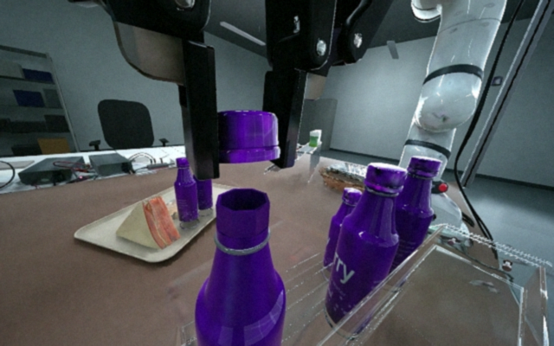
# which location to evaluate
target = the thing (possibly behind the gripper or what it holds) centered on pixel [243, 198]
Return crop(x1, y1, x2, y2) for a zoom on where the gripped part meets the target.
crop(150, 70, 320, 240)
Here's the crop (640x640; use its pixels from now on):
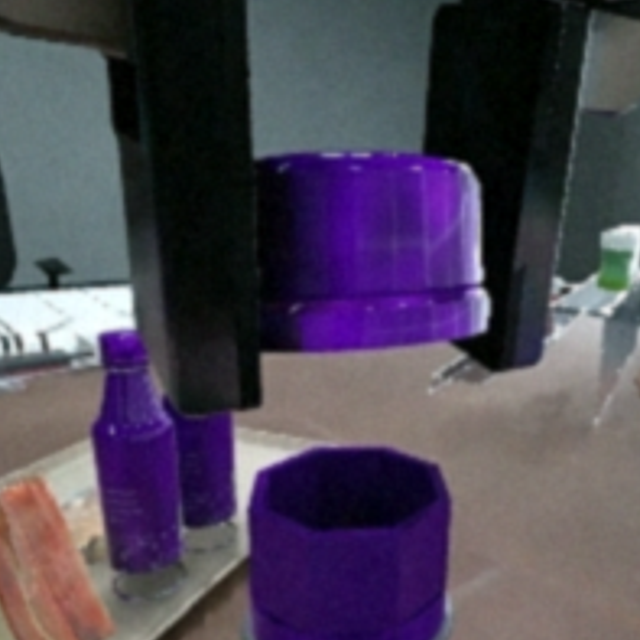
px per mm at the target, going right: 8.6
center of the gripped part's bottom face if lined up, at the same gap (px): (353, 337)
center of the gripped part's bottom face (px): (359, 332)
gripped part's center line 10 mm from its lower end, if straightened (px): (360, 241)
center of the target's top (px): (352, 485)
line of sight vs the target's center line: 62.6 degrees
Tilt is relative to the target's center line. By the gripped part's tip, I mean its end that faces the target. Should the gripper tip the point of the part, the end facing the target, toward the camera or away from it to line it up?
Away from it
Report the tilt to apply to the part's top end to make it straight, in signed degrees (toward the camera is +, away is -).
+7.4°
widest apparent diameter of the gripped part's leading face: 268 px
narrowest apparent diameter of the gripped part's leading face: 30 px
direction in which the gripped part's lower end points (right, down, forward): [0.04, 0.98, 0.21]
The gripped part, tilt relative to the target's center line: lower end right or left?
right
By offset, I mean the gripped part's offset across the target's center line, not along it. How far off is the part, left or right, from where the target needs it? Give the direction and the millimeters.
0.7 mm right
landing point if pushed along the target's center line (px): (358, 477)
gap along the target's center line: 18.1 mm
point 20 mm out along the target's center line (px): (353, 319)
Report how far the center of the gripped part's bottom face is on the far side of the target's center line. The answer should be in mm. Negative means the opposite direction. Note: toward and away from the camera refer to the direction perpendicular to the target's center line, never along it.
2.1
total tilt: 9.0 degrees
